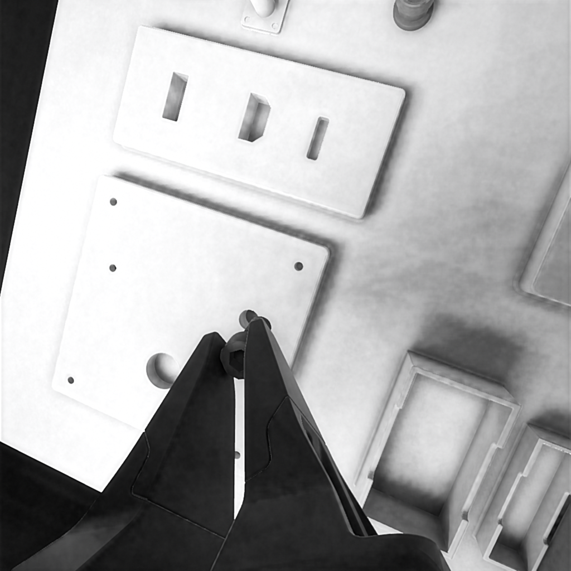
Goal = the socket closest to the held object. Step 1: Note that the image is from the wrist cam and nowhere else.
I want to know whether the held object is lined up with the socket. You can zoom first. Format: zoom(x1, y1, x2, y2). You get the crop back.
zoom(200, 270, 340, 410)
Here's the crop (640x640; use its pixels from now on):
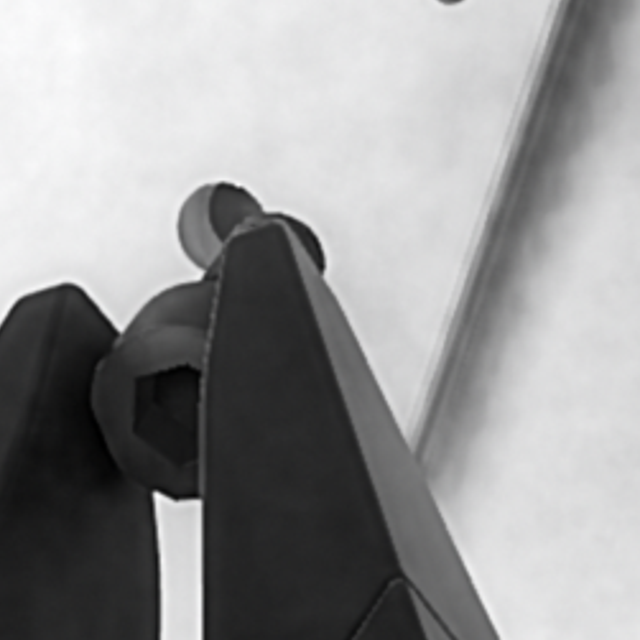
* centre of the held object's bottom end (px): (276, 257)
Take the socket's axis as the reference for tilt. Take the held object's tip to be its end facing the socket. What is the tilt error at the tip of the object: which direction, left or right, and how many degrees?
Left, 4°
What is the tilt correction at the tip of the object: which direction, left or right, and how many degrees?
Right, 4°
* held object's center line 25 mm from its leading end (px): (196, 393)
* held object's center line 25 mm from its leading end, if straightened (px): (171, 332)
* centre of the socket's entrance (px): (222, 228)
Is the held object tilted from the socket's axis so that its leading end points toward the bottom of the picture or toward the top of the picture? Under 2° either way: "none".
up
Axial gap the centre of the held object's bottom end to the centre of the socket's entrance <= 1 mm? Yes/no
no
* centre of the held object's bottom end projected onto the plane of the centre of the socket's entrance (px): (343, 209)
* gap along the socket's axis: 22.4 mm
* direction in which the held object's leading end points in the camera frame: [0.15, -0.26, 0.95]
